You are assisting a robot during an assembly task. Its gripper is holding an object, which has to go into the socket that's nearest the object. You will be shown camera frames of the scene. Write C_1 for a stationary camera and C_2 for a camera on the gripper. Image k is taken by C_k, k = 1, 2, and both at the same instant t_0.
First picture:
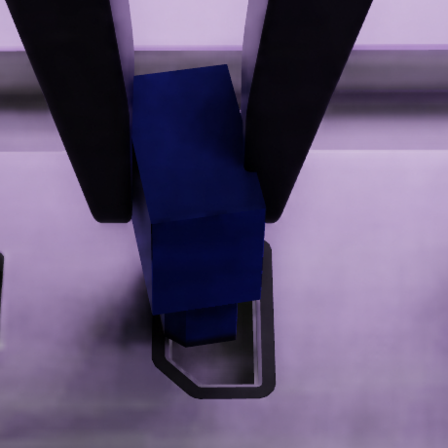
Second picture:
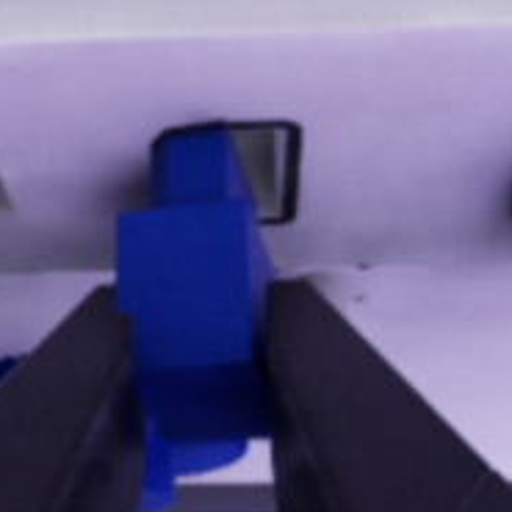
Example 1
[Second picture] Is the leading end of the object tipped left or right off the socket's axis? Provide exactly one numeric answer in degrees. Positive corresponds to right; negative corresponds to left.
-1
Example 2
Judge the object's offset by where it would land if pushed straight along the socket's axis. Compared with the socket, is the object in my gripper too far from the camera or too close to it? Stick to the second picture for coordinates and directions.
It's too close to the camera.
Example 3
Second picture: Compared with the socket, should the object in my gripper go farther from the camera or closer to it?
It should go farther from the camera.
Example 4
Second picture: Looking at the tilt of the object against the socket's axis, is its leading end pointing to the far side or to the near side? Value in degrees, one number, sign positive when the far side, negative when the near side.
3
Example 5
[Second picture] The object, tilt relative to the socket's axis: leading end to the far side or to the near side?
Far side
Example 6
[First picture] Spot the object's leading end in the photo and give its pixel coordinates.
(188, 288)
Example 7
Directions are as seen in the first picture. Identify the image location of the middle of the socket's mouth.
(212, 314)
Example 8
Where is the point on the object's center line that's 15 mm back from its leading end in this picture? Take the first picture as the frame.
(189, 207)
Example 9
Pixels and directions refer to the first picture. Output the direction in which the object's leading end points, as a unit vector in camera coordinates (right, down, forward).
[-0.03, 0.62, 0.78]
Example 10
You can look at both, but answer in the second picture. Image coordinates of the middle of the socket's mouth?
(232, 178)
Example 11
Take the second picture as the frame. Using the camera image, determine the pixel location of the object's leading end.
(204, 169)
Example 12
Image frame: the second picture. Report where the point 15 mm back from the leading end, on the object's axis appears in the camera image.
(206, 300)
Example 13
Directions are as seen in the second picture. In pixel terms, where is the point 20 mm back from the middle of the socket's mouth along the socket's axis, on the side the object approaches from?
(234, 355)
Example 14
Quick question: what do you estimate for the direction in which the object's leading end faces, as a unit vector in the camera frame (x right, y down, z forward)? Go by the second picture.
[0.00, -0.90, 0.43]
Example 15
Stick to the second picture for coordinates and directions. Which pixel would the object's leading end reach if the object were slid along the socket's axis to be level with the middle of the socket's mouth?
(204, 163)
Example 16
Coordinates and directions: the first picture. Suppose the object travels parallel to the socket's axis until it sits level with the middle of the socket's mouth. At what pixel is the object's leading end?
(188, 291)
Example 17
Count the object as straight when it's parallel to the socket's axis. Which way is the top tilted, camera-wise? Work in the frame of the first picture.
Away from the camera.
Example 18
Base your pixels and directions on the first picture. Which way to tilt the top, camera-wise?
Toward the camera.
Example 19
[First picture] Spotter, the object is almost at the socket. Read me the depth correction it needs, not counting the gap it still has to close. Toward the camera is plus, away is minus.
+3.2 mm
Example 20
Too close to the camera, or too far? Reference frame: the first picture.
Too far.
